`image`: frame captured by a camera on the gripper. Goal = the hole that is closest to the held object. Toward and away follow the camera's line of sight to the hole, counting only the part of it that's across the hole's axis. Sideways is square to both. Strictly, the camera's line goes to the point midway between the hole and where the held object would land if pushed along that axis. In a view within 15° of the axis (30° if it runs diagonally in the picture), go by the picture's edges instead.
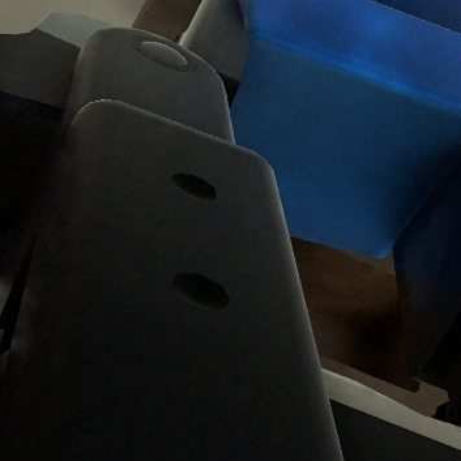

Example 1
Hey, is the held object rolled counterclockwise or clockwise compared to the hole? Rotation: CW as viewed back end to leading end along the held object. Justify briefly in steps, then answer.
Across its leading end, its midline runs from (165, 161) to (379, 221)
Matched to the hole, that would run from (169, 145) to (379, 237)
So it's rolled about 11° counterclockwise
=> counterclockwise

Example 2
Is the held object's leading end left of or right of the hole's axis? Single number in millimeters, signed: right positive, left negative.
-13.1

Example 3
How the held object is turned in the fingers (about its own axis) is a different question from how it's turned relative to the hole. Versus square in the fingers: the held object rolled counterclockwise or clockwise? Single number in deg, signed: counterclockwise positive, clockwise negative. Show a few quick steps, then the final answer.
Across its leading end, its midline runs from (165, 161) to (379, 221)
Square in the fingers, that would run from (169, 144) to (379, 238)
So it's rolled about 12° counterclockwise
=> 12

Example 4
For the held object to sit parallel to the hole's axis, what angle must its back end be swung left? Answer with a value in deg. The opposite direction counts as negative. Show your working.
Leading end at (277, 192)
30 mm back along its center line: (374, 33)
If it were straight, that would be at (379, 36)
The difference has a component of 5.2 px left
At about 8.25 px/mm, that's 5.2 / 8.25 = 0.6 mm
Its back end leans asin(0.6 / 30) = 1° that way, so its leading end points right
=> -1

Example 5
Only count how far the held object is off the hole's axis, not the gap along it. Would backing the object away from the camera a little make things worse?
Yes

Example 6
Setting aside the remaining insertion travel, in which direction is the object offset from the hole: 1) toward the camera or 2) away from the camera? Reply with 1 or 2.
2
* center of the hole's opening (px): (316, 293)
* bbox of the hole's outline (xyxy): [184, 196, 426, 396]
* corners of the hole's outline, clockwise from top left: (217, 196), (426, 289), (421, 396), (184, 299)
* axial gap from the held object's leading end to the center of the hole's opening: 9.6 mm
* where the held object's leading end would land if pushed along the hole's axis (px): (251, 233)
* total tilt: 1°
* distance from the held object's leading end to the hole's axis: 13.4 mm
